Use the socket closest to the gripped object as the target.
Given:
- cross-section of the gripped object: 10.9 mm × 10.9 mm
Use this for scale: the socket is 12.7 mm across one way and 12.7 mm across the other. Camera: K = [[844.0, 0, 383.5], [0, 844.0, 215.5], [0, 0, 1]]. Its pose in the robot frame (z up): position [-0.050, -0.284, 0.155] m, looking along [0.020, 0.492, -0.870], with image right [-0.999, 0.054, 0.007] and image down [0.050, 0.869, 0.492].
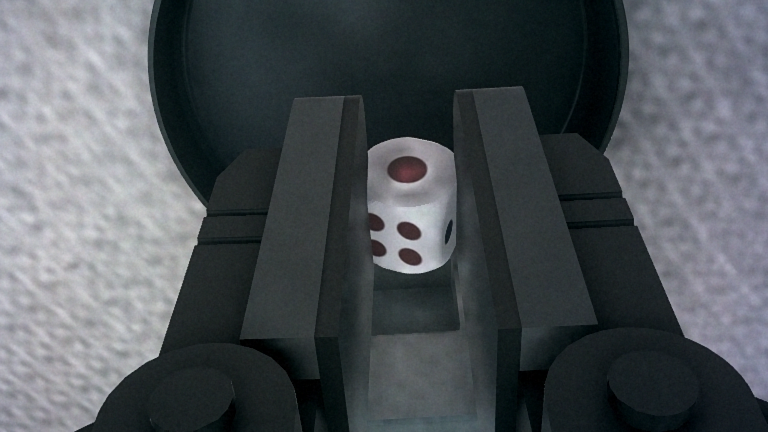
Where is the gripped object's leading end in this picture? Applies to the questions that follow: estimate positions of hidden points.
(410, 238)
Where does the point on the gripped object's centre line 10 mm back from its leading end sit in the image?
(407, 175)
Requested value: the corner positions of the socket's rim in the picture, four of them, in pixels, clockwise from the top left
(363, 263), (452, 258), (460, 330), (365, 336)
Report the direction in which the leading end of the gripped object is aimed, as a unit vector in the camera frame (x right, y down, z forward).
[0.05, 0.69, 0.72]
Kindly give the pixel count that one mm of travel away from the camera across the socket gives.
5.7
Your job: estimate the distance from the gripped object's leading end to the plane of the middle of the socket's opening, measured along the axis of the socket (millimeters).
20 mm
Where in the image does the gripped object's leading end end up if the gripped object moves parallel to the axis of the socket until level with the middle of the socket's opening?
(414, 336)
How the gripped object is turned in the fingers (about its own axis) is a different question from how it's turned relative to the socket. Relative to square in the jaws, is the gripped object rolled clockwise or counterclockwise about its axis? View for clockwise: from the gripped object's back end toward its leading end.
clockwise
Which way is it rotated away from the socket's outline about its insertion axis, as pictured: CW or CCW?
CW
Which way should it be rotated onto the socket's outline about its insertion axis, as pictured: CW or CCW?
CCW
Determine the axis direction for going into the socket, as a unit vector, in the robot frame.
[0.00, 0.95, -0.30]
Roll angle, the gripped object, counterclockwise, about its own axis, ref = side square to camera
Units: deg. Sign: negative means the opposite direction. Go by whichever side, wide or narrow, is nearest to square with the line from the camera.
-21.7
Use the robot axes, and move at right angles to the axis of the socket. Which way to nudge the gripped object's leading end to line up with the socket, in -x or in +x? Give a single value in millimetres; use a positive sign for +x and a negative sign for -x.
0
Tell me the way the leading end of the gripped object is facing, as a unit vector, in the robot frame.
[0.00, 0.96, -0.28]
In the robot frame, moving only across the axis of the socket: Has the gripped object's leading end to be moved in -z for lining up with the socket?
yes
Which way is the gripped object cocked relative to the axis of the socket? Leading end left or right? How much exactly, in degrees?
right, 0.1°
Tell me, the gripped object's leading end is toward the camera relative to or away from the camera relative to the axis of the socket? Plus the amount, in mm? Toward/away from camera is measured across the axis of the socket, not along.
toward, 7 mm
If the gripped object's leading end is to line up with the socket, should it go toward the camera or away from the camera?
away
